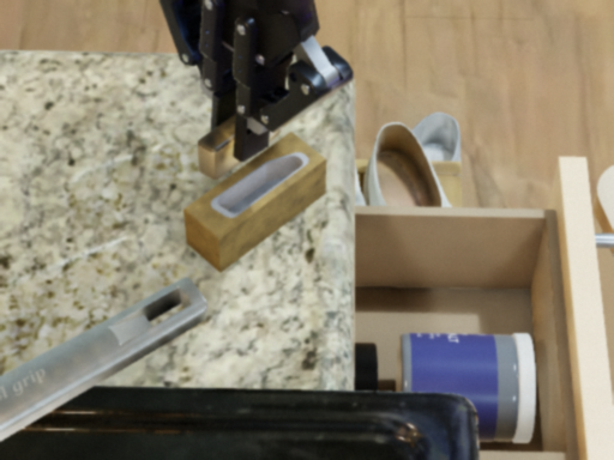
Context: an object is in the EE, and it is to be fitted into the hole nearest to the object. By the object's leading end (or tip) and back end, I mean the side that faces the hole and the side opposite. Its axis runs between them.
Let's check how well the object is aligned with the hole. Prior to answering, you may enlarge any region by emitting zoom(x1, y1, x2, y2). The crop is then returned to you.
zoom(130, 50, 330, 250)
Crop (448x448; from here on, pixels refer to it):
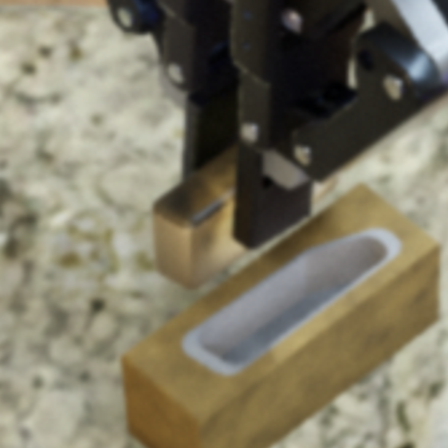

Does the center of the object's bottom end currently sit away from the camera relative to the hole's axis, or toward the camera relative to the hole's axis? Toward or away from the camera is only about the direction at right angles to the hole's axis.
away

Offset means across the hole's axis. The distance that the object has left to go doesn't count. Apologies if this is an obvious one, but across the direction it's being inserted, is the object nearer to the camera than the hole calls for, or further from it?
further
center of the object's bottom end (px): (247, 227)
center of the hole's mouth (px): (292, 294)
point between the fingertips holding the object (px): (243, 209)
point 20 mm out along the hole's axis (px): (291, 243)
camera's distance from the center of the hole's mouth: 89.3 cm
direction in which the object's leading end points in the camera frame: [0.00, 0.59, 0.80]
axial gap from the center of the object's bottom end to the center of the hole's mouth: 2 mm
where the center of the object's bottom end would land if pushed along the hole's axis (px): (247, 232)
